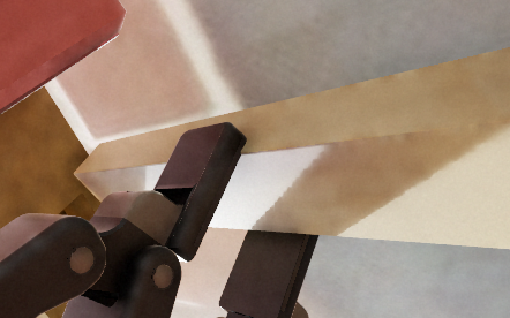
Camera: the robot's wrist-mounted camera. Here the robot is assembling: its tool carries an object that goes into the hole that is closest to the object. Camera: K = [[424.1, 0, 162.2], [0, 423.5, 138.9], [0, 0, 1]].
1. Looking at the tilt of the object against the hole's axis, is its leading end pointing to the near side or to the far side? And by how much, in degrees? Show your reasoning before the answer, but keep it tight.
If it were straight, the object would be seen about 36° from end-on
It's seen about 28° from end-on
Its back end leans 36 - 28 = 8° to the near side, so its leading end points to the far side
Answer: far side, 8°
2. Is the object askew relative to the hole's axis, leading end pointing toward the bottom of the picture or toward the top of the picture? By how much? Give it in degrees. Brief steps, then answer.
Leading end at [108, 182]
50 mm back along its center line: [169, 178]
If it were straight, that would be at [181, 174]
The difference has a component of 4.1 px toward the bottom of the picture
At about 2.52 px/mm, that's 4.1 / 2.52 = 1.6 mm
Its back end leans asin(1.6 / 50) = 2° that way, so its leading end points toward the top of the picture
Answer: up, 2°
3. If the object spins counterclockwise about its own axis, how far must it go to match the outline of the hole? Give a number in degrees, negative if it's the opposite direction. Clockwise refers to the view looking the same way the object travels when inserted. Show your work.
Across its leading end, its midline runs from [86, 158] to [130, 204]
Matched to the hole, that would run from [90, 154] to [127, 208]
So it's rolled about 9° counterclockwise
Answer: -9
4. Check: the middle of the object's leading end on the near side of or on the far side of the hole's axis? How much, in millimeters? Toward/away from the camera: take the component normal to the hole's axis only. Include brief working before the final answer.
Leading end at [108, 182], hole at [85, 239]
Gap along the axis ≈ 11.9 mm
Pushed straight in, it lands at [95, 183]
Its miss has a component of 9.4 px to the far side
Scale that way ≈ 1.71 px/mm
Offset = 9.4 / 1.71 = 5.5 mm
Answer: far side, 5.5 mm
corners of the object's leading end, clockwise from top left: [99, 143], [141, 189], [118, 220], [72, 173]
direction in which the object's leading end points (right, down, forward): [-0.58, 0.11, 0.81]
